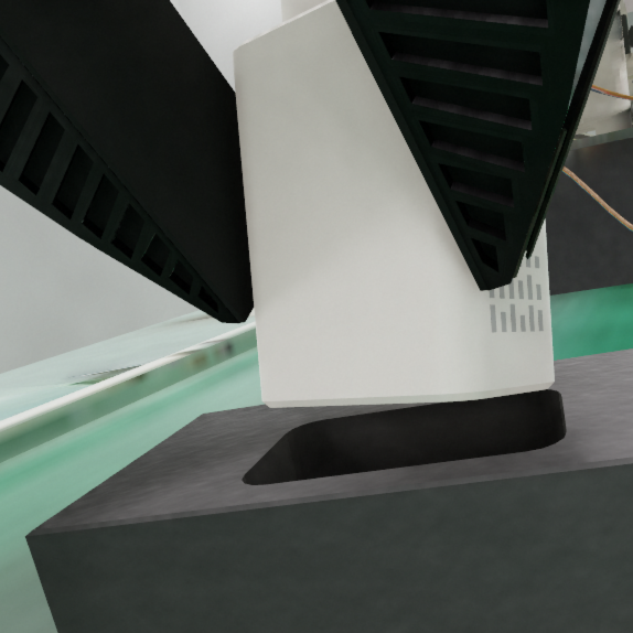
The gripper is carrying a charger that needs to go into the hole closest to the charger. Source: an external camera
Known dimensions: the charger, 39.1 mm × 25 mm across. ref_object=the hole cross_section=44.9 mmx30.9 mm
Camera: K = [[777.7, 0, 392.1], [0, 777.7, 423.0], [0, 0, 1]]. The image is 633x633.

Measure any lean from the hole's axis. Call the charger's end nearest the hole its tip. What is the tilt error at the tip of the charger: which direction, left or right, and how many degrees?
Left, 7°
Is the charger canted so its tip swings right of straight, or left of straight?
Left
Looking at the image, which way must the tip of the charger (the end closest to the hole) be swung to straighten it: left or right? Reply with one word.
right
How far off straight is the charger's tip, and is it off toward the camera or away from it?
11°, toward the camera
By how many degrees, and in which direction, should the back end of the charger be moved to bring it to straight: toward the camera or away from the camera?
11°, toward the camera
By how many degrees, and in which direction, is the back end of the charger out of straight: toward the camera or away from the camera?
11°, away from the camera
